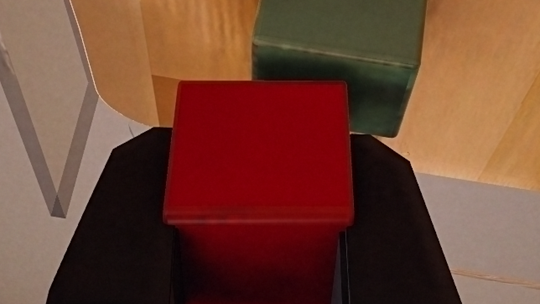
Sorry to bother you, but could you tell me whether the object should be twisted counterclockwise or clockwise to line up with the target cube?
Clockwise
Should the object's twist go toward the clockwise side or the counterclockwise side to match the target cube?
clockwise
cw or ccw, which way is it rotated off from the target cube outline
ccw
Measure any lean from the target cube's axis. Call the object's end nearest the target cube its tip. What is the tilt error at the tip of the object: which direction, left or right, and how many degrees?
Left, 8°
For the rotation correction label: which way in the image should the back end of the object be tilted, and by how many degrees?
Left, 8°
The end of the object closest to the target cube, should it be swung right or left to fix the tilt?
It should be swung right.
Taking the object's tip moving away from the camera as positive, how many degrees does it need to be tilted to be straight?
-16°
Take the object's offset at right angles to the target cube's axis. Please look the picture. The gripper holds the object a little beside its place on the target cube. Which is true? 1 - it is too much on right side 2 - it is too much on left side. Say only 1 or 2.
2
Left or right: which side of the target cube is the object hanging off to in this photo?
left
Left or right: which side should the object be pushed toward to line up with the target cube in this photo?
right
